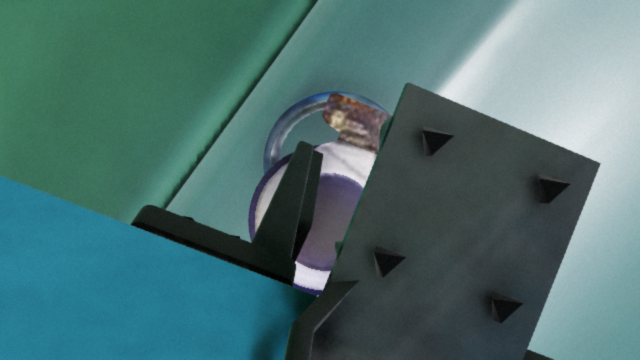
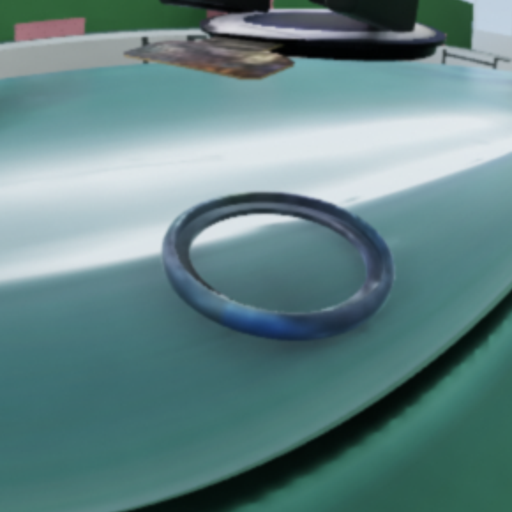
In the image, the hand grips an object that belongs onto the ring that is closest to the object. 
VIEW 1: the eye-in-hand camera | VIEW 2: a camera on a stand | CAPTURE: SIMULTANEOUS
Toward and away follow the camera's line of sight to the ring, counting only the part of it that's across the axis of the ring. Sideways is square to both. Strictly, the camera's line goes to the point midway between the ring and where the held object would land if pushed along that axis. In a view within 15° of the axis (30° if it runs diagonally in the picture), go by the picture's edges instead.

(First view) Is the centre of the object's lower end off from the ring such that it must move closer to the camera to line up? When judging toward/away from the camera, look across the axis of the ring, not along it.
no
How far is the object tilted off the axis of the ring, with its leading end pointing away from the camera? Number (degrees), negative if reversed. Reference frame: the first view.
+7
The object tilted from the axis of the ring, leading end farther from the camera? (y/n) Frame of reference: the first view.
yes
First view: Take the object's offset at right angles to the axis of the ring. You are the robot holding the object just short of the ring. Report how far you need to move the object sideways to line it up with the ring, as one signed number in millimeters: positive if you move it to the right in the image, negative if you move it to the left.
+0.9 mm
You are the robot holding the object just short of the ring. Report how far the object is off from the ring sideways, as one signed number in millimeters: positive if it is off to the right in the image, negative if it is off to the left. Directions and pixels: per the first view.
-0.9 mm
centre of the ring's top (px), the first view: (336,165)
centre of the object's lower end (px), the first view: (335,198)
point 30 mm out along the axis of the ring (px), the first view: (339,198)
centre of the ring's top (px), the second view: (281,239)
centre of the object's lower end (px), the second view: (302,39)
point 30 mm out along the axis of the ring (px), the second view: (297,91)
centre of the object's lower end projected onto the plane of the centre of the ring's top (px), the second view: (282,250)
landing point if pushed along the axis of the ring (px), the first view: (332,154)
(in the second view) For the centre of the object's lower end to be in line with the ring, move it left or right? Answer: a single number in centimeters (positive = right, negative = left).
-0.05
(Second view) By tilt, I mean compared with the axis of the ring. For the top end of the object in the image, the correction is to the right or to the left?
right
